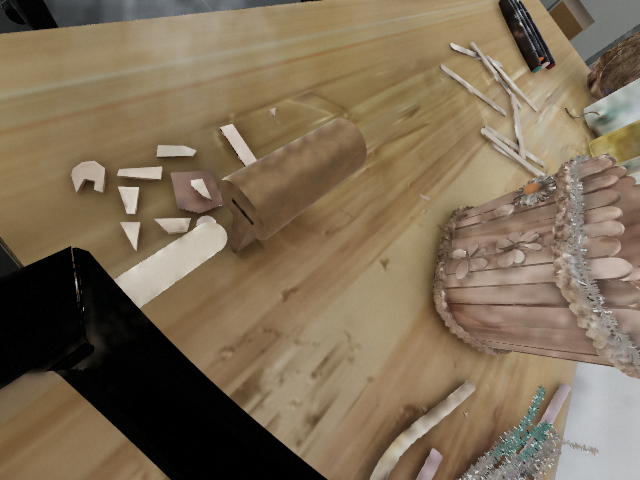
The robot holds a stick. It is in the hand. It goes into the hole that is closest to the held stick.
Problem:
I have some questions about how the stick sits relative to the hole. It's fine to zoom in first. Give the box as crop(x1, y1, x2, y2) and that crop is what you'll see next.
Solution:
crop(90, 140, 280, 330)
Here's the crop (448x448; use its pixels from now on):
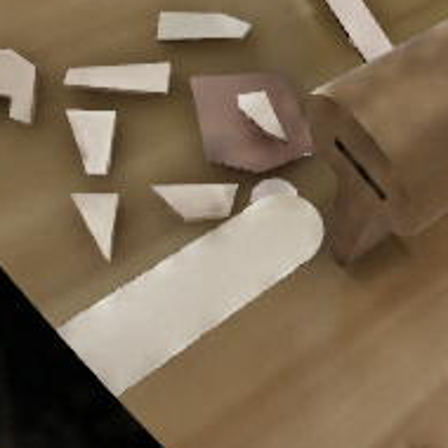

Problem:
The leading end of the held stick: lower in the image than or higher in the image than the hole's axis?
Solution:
Lower

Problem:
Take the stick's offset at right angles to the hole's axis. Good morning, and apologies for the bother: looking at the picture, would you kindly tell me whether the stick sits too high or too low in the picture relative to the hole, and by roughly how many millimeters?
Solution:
Too low, by 1.2 mm

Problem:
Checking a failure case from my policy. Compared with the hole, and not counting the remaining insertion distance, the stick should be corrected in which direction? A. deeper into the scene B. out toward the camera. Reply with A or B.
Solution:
B

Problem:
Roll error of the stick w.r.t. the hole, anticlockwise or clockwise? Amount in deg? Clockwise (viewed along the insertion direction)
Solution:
10° clockwise

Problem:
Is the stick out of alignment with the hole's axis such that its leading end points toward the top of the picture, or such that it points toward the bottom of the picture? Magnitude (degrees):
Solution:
1° up
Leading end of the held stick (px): [315, 209]
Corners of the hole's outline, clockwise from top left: [335, 135], [386, 196], [384, 202], [334, 143]
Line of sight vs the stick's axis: 78°
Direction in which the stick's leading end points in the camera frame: [0.66, -0.59, 0.46]

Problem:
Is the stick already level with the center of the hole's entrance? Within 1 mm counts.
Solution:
No
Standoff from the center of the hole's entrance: 0.0074 m
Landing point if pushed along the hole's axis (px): [358, 181]
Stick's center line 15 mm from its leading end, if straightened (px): [212, 276]
